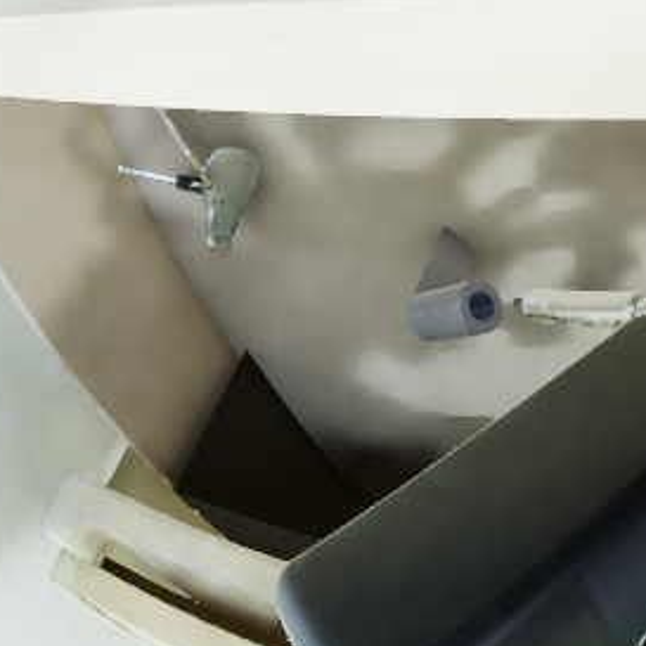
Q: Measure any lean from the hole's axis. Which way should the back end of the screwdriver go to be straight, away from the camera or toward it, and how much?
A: Away from the camera, 10 degrees.

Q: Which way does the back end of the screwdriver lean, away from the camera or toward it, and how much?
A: Toward the camera, 10 degrees.

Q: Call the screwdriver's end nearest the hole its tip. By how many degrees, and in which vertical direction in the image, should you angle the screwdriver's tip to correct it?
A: 8° down

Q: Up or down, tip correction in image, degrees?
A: Down 8°

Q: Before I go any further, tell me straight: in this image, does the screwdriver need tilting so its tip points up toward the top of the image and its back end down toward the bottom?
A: No
